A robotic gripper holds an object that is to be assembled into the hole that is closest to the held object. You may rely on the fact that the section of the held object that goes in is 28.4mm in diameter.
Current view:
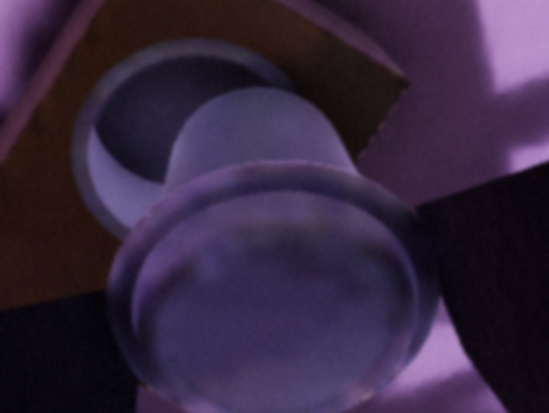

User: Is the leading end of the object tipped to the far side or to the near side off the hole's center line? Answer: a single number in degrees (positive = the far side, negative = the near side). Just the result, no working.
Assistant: -3
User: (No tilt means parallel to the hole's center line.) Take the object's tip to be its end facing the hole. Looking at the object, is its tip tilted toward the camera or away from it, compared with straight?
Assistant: toward
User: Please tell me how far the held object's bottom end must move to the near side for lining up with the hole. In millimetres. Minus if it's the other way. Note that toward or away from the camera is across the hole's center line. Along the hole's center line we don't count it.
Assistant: 2.8
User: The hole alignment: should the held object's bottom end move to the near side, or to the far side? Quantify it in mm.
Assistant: Near side, 2.8 mm
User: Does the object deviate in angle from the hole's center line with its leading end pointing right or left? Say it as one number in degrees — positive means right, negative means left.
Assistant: 6
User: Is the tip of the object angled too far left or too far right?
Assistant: Too far right
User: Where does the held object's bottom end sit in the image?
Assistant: x=256, y=158
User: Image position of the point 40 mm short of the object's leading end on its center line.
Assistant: x=278, y=326
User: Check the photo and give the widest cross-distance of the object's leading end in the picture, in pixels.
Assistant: 166 px
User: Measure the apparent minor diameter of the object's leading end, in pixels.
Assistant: 143 px
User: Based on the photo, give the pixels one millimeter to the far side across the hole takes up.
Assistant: 6.1
